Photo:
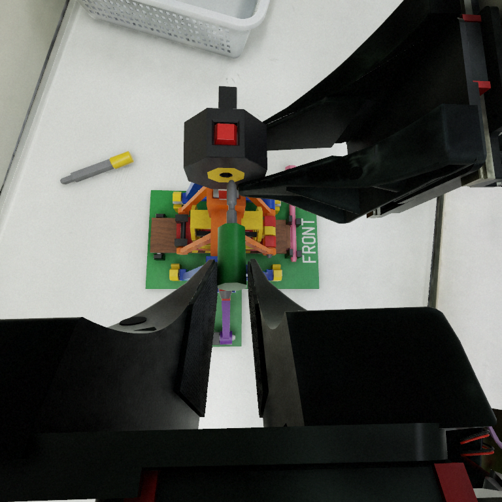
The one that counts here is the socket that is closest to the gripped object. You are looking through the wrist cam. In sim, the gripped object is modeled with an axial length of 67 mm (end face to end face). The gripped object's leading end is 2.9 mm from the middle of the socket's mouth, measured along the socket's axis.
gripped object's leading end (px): (231, 181)
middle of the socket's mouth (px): (226, 175)
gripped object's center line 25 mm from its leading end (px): (231, 216)
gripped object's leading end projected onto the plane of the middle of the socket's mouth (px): (231, 176)
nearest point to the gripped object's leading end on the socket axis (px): (226, 180)
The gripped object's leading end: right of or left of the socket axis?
right
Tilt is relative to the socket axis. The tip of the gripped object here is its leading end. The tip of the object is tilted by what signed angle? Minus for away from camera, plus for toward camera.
-16°
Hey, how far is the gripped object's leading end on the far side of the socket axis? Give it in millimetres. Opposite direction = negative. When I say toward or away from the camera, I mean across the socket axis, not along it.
2
